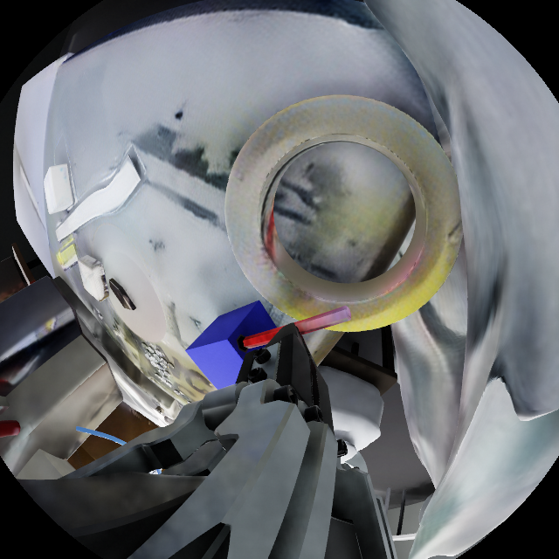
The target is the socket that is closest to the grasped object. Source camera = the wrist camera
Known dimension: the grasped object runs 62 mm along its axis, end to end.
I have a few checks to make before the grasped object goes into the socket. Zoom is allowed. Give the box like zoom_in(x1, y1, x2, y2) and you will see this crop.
zoom_in(200, 280, 300, 380)
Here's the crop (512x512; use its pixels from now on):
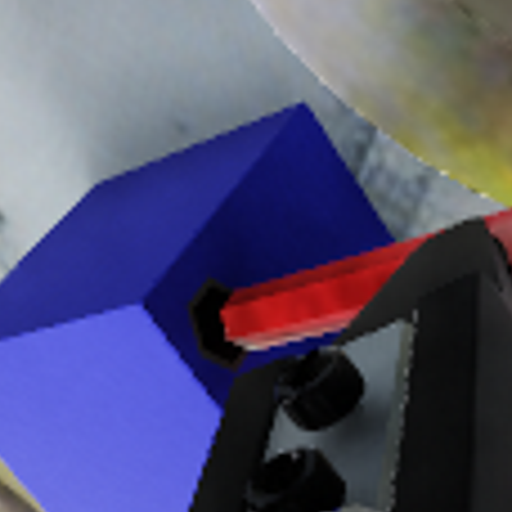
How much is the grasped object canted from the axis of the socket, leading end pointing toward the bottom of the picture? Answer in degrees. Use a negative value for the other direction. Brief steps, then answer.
Leading end at (238, 321)
20 mm back along its center line: (378, 284)
If it were straight, that would be at (378, 284)
The difference has a component of 0.4 px toward the top of the picture
At about 9.66 px/mm, that's 0.4 / 9.66 = 0.0 mm
Its tail end leans asin(0.0 / 20) = 0° that way
So: 0
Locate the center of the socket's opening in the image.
(222, 324)
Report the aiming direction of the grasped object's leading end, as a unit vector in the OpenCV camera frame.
[-0.80, 0.35, 0.48]
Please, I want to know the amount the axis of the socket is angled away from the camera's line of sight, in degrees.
47
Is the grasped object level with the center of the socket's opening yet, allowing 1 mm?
Yes
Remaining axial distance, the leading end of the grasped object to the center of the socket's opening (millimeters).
0.3 mm
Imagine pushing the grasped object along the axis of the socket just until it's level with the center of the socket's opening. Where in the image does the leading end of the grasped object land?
(236, 322)
